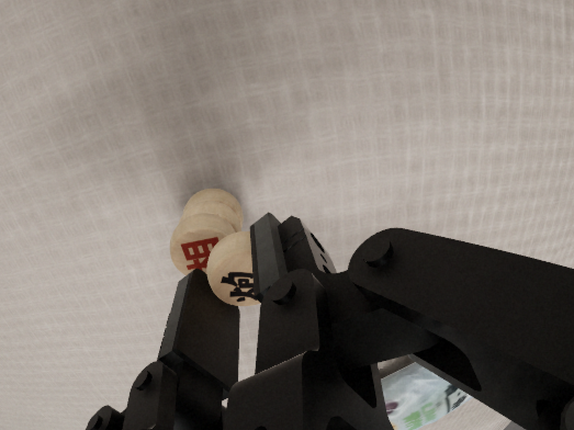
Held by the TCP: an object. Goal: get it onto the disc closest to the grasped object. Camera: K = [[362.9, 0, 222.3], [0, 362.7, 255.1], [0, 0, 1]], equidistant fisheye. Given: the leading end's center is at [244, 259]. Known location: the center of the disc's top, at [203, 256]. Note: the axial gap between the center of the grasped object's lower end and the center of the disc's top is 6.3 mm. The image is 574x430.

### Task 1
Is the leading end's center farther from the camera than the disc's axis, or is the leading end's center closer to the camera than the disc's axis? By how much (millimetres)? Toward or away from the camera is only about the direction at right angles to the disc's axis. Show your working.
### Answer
Leading end at [244, 259], disc at [203, 256]
Gap along the axis ≈ 6.3 mm
Pushed straight on, it lands at [243, 247]
Its miss has a component of 9.2 px closer to the camera
Scale that way ≈ 2.34 px/mm
Offset = 9.2 / 2.34 = 3.9 mm
So: 3.9 mm closer
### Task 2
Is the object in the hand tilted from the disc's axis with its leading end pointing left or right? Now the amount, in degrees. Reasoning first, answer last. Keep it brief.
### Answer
Leading end at [244, 259]
10 mm back along its center line: [248, 279]
If it were straight, that would be at [245, 279]
The difference has a component of 2.5 px right
At about 3.3 px/mm, that's 2.5 / 3.3 = 0.8 mm
Its rear end leans asin(0.8 / 10) = 5° that way, so its leading end points left
So: 5° left
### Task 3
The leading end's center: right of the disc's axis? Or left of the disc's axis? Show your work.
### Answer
Leading end at [244, 259], disc at [203, 256]
Gap along the axis ≈ 6.3 mm
Pushed straight on, it lands at [243, 247]
Its miss has a component of 39.9 px right
Scale that way ≈ 2.94 px/mm
Offset = 39.9 / 2.94 = 13.6 mm
So: right
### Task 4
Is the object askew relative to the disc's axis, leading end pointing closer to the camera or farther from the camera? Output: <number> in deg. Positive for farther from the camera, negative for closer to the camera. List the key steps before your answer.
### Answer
Leading end at [244, 259]
10 mm back along its center line: [248, 279]
If it were straight, that would be at [245, 279]
The difference has a component of 0.0 px farther from the camera
At about 2.48 px/mm, that's 0.0 / 2.48 = 0.0 mm
Its rear end leans asin(0.0 / 10) = 0° that way
So: 0
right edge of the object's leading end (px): [279, 257]
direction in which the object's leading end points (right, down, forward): [-0.07, -0.61, 0.79]
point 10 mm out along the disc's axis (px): [202, 275]
